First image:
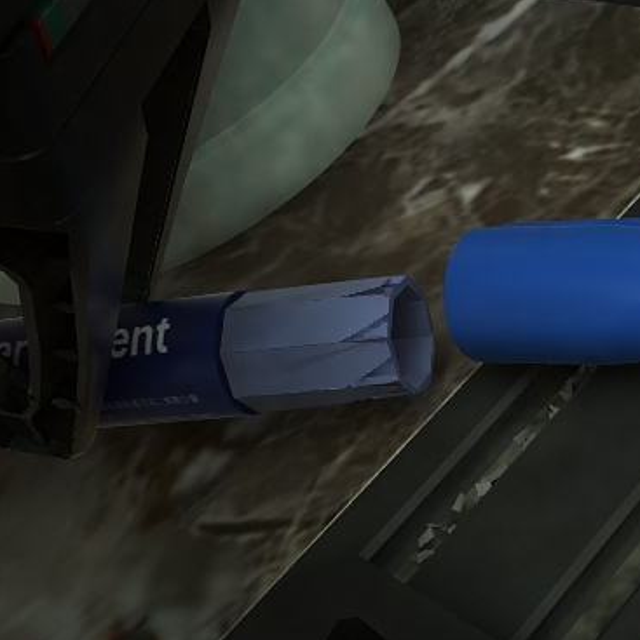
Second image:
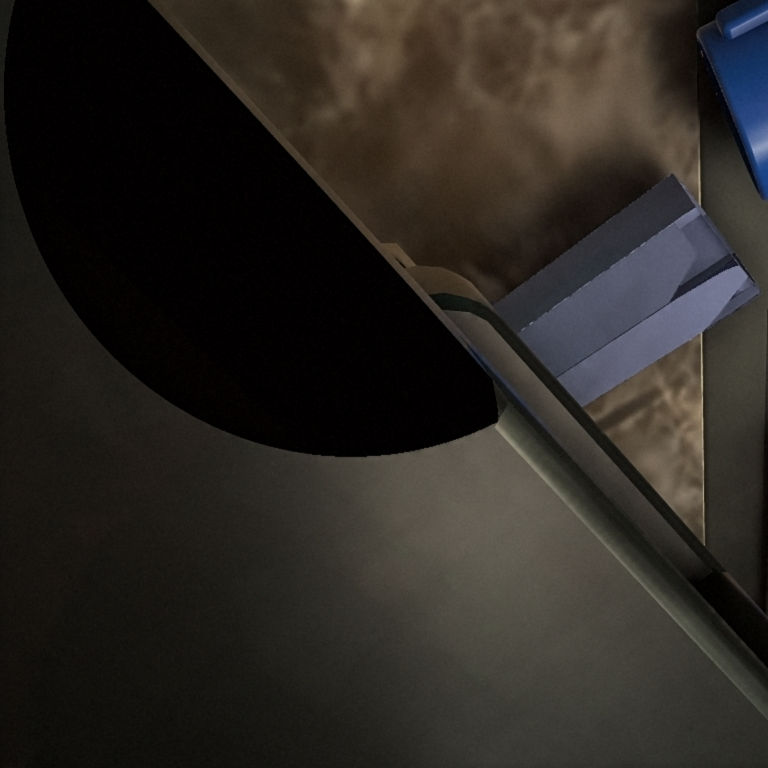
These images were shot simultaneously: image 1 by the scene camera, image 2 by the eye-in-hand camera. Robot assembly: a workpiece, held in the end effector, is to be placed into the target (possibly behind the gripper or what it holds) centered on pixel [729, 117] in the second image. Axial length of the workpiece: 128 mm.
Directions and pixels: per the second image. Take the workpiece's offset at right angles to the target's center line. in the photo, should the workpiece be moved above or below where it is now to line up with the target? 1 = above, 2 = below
1

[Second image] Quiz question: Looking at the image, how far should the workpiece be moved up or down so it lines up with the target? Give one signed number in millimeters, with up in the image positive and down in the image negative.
+12 mm

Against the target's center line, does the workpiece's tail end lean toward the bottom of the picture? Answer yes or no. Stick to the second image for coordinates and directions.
Yes

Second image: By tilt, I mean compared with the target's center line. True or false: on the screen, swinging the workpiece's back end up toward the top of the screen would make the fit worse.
False

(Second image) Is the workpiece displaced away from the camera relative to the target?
Yes

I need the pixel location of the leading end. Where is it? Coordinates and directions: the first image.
(412, 336)

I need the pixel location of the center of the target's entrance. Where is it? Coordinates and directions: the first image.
(479, 295)

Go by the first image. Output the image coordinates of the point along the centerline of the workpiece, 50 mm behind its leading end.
(129, 364)

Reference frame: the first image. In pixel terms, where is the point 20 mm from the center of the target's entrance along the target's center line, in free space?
(374, 295)

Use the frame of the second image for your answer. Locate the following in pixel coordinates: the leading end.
(718, 232)

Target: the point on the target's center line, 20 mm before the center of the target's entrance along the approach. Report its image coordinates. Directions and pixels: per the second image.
(565, 195)

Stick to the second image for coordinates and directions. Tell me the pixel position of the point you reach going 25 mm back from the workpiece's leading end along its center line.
(547, 348)

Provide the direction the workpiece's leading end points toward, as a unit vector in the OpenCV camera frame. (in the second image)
[0.72, -0.53, -0.45]

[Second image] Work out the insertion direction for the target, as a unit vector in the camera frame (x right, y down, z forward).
[0.83, -0.33, -0.44]

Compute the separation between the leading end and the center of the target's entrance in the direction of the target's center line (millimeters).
6 mm

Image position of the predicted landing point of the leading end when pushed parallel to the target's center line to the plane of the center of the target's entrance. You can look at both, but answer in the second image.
(766, 212)

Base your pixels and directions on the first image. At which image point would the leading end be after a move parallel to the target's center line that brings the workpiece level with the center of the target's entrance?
(443, 336)

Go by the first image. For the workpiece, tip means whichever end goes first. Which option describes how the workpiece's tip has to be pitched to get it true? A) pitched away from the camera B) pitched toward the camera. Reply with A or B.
B

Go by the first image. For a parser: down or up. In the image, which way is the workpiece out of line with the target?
down

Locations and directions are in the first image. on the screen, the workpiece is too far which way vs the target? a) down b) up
a
